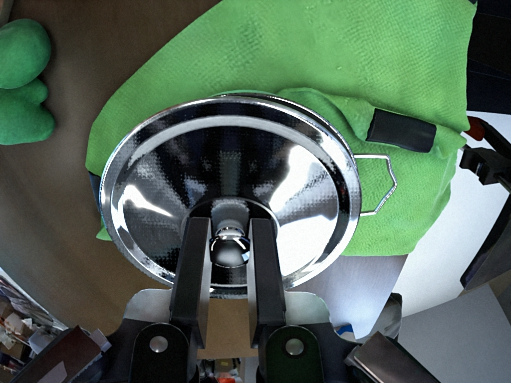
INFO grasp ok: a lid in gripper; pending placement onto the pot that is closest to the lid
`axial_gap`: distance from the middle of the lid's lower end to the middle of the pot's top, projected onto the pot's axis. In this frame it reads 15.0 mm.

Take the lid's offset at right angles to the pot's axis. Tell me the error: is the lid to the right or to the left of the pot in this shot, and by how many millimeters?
To the left, 6.3 millimeters

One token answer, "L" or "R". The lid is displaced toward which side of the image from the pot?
L

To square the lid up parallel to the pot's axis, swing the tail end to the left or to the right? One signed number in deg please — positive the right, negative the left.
0

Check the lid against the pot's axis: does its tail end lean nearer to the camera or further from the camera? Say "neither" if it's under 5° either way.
neither

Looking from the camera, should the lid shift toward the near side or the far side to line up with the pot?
Far side

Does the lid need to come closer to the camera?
No.

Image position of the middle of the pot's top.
(246, 211)

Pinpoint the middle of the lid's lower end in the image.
(230, 228)

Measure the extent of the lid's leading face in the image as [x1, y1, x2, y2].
[102, 94, 360, 294]

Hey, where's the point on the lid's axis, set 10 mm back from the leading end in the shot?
(230, 249)

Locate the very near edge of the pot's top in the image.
(248, 92)

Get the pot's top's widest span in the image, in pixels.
230 px

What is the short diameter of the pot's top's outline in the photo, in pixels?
184 px

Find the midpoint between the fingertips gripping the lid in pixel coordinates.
(230, 238)

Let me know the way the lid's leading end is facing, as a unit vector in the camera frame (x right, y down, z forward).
[-0.06, -0.61, 0.79]

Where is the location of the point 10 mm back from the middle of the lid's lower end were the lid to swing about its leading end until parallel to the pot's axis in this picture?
(229, 249)
